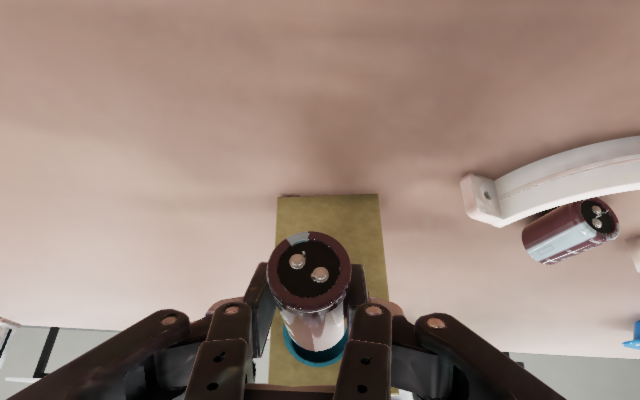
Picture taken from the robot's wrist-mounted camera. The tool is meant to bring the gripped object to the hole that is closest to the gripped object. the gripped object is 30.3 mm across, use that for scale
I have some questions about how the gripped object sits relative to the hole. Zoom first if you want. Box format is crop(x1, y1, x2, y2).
crop(220, 230, 390, 400)
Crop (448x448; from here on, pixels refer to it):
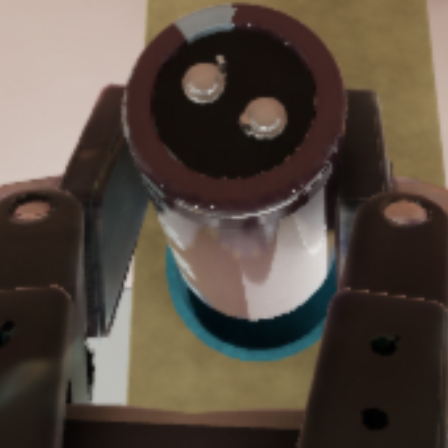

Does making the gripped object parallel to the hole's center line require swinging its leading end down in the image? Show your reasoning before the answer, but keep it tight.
Leading end at (255, 234)
50 mm back along its center line: (238, 127)
If it were straight, that would be at (235, 161)
The difference has a component of 34.4 px up in the image
At about 6.96 px/mm, that's 34.4 / 6.96 = 4.9 mm
Its tail end leans asin(4.9 / 50) = 6° that way, so its leading end points down in the image
=> No

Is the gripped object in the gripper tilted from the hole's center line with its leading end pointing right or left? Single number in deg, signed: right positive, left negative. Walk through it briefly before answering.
Leading end at (255, 234)
50 mm back along its center line: (238, 127)
If it were straight, that would be at (235, 161)
The difference has a component of 2.5 px right
At about 7.04 px/mm, that's 2.5 / 7.04 = 0.4 mm
Its tail end leans asin(0.4 / 50) = 0° that way
=> 0

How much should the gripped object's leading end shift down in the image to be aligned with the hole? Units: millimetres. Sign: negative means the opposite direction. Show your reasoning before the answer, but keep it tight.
Leading end at (255, 234), hole at (259, 258)
Gap along the axis ≈ 13.1 mm
Pushed straight in, it lands at (259, 248)
Its miss has a component of 10.2 px up in the image
Scale that way ≈ 5.29 px/mm
Offset = 10.2 / 5.29 = 1.9 mm
=> 1.9
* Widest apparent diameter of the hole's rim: 176 px
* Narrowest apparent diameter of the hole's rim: 167 px
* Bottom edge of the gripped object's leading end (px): (254, 321)
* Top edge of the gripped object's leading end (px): (256, 156)
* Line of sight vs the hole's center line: 10°
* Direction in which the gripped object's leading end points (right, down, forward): [0.04, 0.57, 0.82]
